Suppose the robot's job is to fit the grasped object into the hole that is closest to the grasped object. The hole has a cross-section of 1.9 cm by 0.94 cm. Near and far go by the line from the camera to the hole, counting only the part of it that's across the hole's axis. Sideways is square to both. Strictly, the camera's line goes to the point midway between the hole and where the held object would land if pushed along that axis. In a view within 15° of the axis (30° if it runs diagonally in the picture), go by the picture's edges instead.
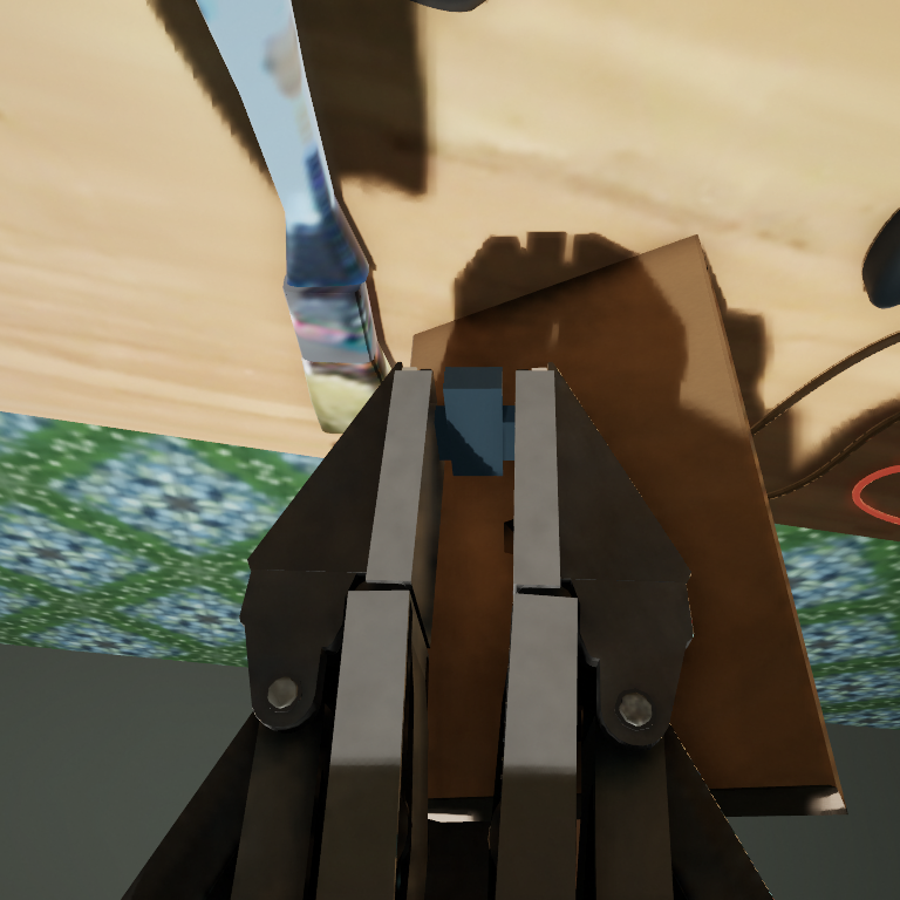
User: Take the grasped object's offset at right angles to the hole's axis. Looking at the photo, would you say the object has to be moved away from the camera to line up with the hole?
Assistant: No
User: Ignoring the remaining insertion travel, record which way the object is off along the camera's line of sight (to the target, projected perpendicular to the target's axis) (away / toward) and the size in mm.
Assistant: Away, 1 mm
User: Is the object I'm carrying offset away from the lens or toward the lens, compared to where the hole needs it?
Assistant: It's offset away from the lens.
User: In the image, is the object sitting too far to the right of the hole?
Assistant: No
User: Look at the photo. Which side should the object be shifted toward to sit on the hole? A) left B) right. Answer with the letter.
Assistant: B
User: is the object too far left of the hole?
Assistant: yes
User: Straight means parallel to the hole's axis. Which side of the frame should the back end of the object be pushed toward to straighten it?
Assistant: Left
